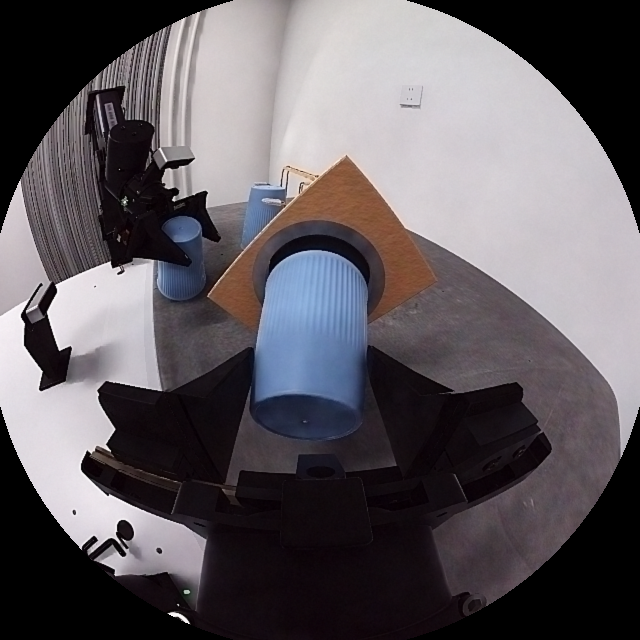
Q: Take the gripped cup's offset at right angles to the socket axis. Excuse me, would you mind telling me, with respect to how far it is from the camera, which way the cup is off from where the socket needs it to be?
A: Too far from the camera
